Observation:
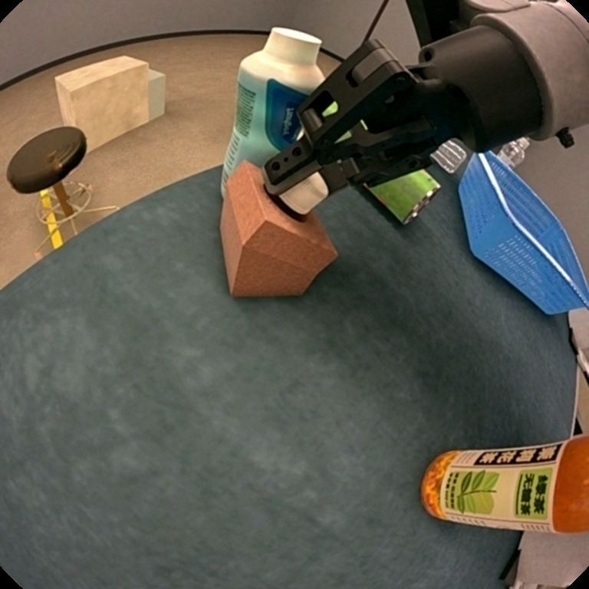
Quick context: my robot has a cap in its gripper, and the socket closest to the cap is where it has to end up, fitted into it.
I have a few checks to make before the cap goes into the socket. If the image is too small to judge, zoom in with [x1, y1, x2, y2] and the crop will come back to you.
[240, 130, 340, 230]
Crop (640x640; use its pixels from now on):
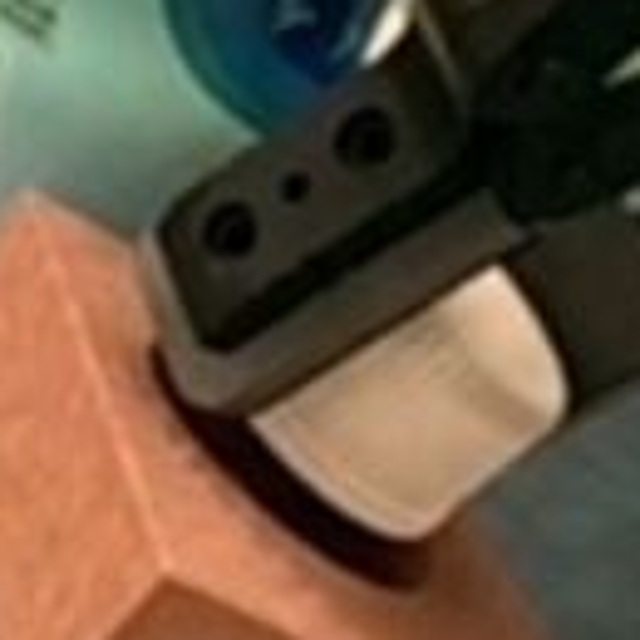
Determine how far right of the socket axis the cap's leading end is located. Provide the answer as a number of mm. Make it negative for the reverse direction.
-4
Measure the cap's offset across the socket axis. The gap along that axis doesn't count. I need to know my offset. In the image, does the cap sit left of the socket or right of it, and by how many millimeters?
Left of it, 4 mm
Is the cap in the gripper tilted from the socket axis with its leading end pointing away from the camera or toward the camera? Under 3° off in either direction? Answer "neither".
away
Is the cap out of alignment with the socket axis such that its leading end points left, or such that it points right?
left
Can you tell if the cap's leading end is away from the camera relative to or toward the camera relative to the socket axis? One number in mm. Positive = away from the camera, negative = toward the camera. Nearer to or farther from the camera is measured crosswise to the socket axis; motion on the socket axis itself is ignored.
2
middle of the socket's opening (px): (295, 458)
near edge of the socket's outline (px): (254, 504)
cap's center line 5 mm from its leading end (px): (344, 365)
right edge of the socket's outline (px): (430, 582)
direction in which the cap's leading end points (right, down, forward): [-0.73, 0.45, 0.51]
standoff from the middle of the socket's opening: 6 mm
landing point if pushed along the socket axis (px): (275, 430)
